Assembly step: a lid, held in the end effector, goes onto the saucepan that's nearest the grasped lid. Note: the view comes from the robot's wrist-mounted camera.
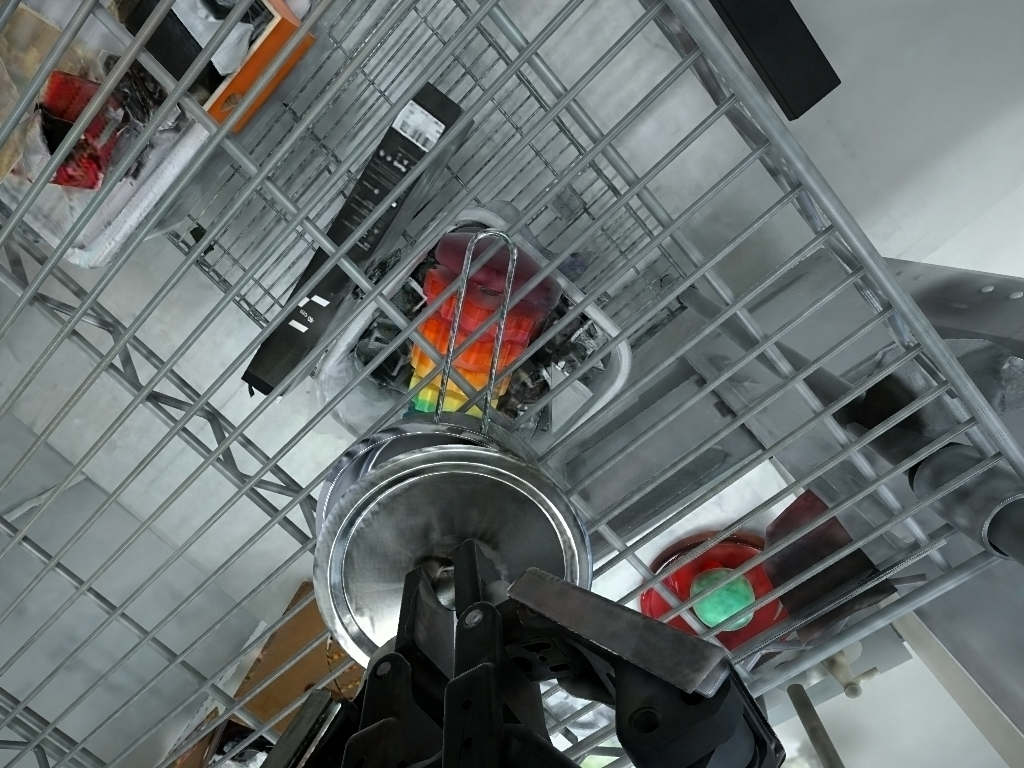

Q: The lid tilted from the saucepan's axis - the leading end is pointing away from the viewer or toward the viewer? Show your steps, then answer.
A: If it were straight, the lid would be seen about 39° from end-on
It's seen about 32° from end-on
Its rear end leans 39 - 32 = 7° toward the viewer, so its leading end points away from the viewer
So: Away
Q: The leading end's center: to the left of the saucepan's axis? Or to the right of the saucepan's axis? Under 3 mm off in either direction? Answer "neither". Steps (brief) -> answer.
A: Leading end at x=455, y=575, saucepan at x=436, y=540
Gap along the axis ≈ 19.0 mm
Pushed straight on, it lands at x=463, y=543
Its miss has a component of 26.7 px to the right
Scale that way ≈ 2.53 px/mm
Offset = 26.7 / 2.53 = 10.6 mm
So: Right
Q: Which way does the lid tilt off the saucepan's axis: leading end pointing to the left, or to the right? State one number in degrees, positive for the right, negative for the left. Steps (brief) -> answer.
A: Leading end at x=455, y=575
10 mm back along its center line: x=454, y=591
If it were straight, that would be at x=450, y=593
The difference has a component of 2.9 px to the right
At about 2.9 px/mm, that's 2.9 / 2.9 = 1.0 mm
Its rear end leans asin(1.0 / 10) = 6° that way, so its leading end points to the left
So: -6
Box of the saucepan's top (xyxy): [314, 424, 562, 640]
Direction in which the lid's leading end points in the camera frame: [-0.06, -0.21, 0.97]
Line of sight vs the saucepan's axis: 36°
